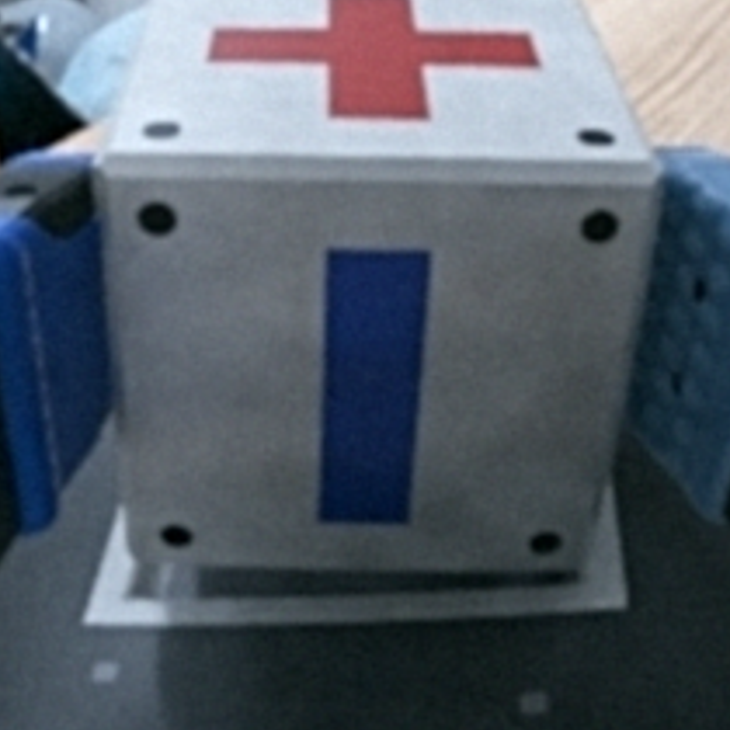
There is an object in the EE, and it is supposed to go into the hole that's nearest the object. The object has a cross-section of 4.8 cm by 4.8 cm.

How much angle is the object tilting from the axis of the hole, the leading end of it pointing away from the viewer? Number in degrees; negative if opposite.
+2
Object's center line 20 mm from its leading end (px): [365, 287]
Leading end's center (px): [357, 429]

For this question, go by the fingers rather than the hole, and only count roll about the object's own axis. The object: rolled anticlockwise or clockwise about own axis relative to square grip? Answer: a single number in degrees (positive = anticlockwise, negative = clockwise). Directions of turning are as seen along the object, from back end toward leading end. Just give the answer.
-3
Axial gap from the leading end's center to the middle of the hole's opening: 6 mm

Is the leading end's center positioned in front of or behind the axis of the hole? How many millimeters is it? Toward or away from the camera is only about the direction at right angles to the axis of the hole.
4 mm in front

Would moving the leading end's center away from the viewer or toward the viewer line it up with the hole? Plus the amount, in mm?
4 mm away
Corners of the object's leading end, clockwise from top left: [174, 307], [535, 313], [589, 579], [125, 570]
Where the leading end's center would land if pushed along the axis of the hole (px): [363, 467]
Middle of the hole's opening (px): [365, 445]
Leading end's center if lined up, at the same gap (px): [359, 407]
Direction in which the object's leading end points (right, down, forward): [0.03, 0.86, 0.50]

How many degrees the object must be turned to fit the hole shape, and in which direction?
4° clockwise

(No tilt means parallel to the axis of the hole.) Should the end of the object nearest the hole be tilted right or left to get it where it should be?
right

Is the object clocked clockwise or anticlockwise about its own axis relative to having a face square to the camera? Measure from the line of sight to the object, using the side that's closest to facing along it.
Anticlockwise
